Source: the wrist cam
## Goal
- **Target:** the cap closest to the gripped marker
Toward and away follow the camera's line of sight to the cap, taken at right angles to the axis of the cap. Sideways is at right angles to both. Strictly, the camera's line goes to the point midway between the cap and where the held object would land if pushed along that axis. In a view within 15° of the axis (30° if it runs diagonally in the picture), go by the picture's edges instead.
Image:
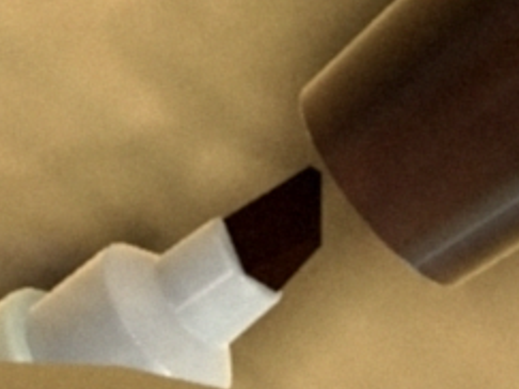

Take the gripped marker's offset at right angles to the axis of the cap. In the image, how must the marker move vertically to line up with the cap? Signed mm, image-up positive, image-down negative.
-2 mm
